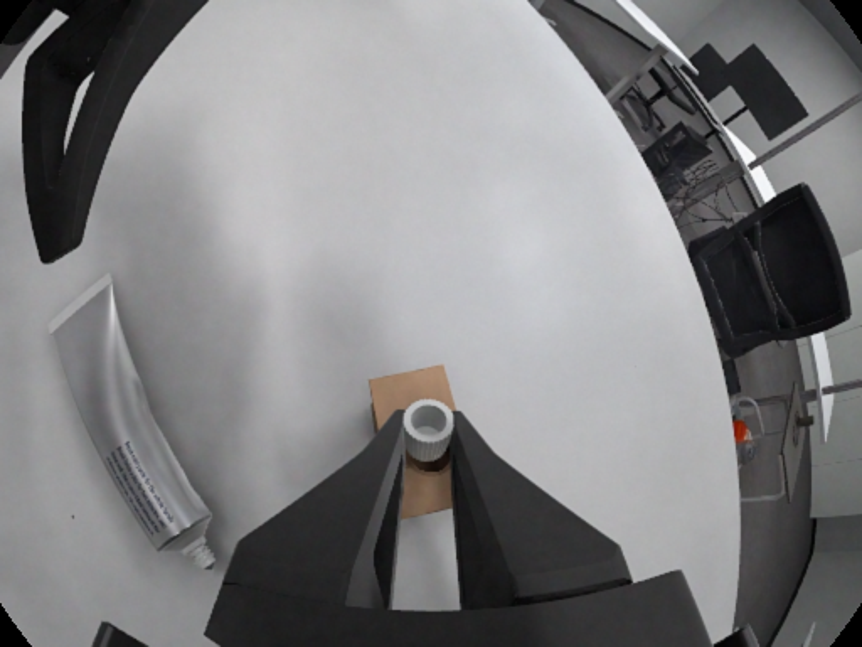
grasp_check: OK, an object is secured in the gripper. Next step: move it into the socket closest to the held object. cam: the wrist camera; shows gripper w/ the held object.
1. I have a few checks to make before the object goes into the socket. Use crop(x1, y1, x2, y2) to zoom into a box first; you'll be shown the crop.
crop(330, 360, 500, 530)
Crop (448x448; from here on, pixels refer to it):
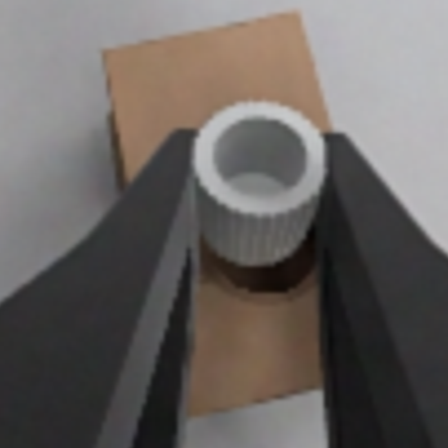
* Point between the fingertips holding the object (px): (258, 167)
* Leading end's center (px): (252, 219)
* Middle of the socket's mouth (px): (266, 236)
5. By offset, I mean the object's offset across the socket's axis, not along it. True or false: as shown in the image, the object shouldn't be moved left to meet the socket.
True
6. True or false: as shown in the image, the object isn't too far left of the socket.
False
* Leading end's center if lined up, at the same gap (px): (269, 224)
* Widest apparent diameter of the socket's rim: 118 px
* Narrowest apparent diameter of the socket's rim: 113 px
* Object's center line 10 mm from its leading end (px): (257, 182)
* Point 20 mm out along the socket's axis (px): (272, 211)
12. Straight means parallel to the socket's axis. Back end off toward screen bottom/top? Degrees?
Toward screen top, 18°
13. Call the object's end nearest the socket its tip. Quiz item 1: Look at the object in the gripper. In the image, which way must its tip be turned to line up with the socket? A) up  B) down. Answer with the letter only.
A
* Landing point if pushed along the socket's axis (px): (251, 232)
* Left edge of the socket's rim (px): (207, 235)
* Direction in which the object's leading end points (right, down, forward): [-0.07, 0.73, 0.68]
